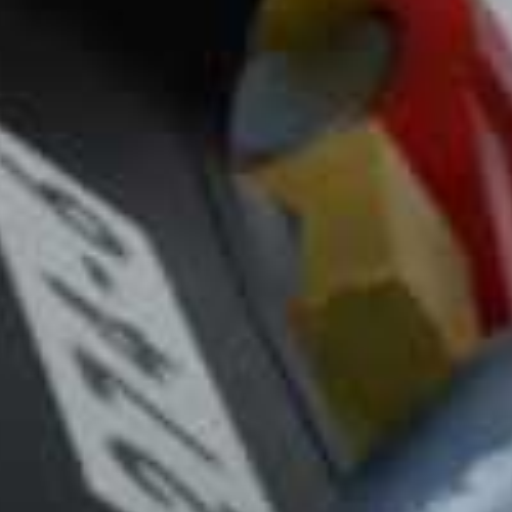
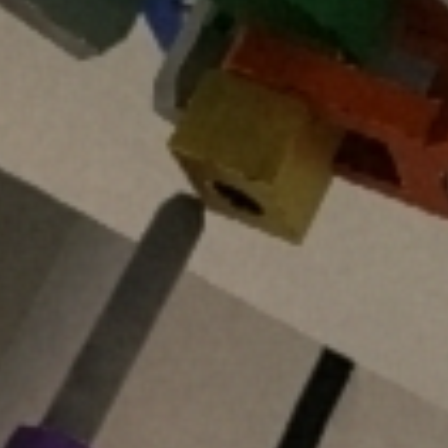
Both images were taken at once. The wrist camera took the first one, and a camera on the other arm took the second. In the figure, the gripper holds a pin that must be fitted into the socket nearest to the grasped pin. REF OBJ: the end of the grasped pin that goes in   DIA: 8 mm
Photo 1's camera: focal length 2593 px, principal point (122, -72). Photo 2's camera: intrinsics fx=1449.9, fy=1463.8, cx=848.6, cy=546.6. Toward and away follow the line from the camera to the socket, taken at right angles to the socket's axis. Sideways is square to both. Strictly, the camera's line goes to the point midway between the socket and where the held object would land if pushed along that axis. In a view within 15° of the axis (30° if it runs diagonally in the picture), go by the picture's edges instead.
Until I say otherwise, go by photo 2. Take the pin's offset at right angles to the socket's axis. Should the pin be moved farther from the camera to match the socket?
No
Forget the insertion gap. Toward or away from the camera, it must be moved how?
Toward the camera
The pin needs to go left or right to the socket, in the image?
Right
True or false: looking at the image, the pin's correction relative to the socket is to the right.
True
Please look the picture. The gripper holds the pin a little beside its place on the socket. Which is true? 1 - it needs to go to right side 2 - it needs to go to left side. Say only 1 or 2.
1
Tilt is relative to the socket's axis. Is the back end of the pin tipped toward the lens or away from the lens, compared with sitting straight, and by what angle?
Toward the lens, 16°
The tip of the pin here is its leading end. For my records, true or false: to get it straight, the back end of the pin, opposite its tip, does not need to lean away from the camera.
False
